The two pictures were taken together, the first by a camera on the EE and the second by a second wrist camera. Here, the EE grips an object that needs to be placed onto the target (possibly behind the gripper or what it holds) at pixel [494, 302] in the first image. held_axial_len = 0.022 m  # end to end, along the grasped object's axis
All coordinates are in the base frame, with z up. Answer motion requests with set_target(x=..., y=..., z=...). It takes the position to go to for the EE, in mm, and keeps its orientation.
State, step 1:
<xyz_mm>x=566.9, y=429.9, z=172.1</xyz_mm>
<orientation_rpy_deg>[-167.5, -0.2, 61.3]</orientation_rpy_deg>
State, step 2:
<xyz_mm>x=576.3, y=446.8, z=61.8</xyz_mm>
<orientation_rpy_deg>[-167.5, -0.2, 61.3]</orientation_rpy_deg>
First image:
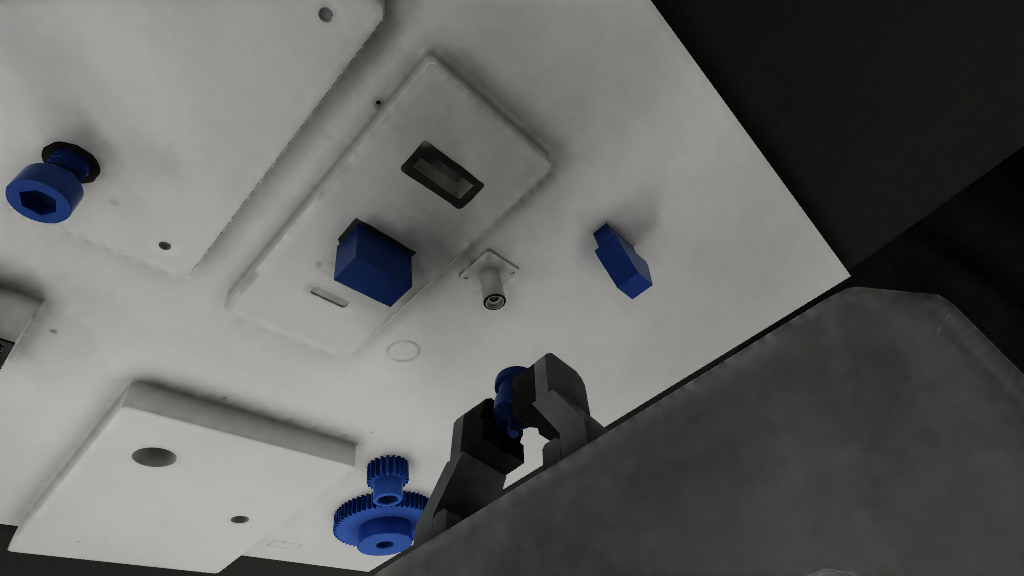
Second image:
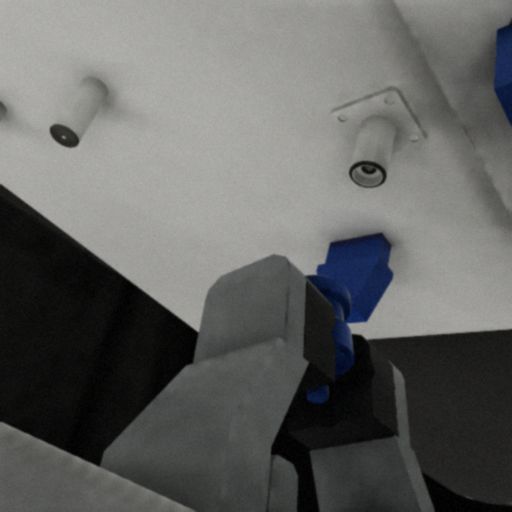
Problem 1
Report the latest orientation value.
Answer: [-167.5, -0.2, 61.3]
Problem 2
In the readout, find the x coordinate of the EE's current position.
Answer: 576.3 mm
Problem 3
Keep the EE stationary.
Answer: set_target(x=576.3, y=446.8, z=61.8)
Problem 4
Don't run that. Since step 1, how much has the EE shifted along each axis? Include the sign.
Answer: x=9.4, y=16.9, z=-110.3
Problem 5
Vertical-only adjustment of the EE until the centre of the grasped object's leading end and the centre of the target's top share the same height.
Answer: set_target(x=576.3, y=446.8, z=29.2)
